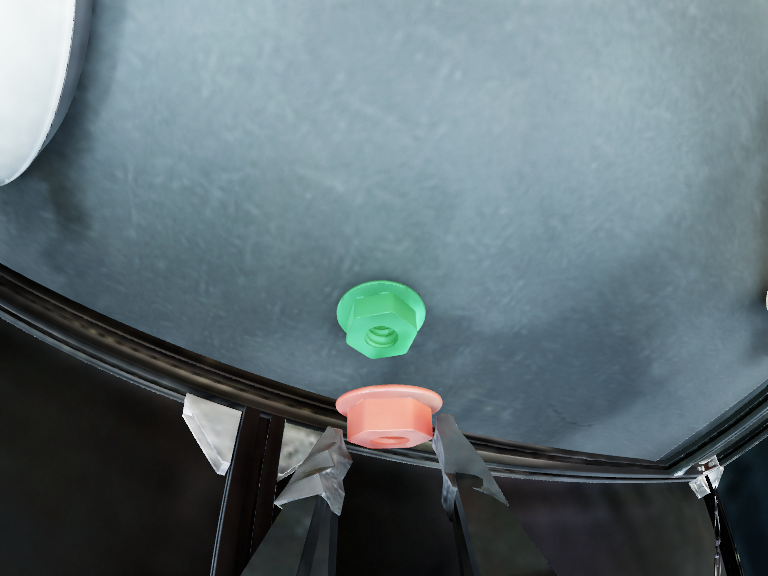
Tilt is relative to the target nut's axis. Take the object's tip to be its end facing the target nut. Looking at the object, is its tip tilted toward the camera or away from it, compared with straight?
toward
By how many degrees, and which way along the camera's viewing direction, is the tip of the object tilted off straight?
12° toward the camera
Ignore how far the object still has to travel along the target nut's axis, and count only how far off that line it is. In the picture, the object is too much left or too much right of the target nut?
Too much right
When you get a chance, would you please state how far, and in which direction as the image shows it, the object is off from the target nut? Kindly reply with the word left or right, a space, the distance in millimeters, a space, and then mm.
right 2.4 mm
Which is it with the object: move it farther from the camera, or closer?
Move it closer to the camera, 2.1 mm.
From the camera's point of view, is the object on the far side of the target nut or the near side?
The far side
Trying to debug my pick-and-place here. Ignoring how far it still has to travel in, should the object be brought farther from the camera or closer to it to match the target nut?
Closer
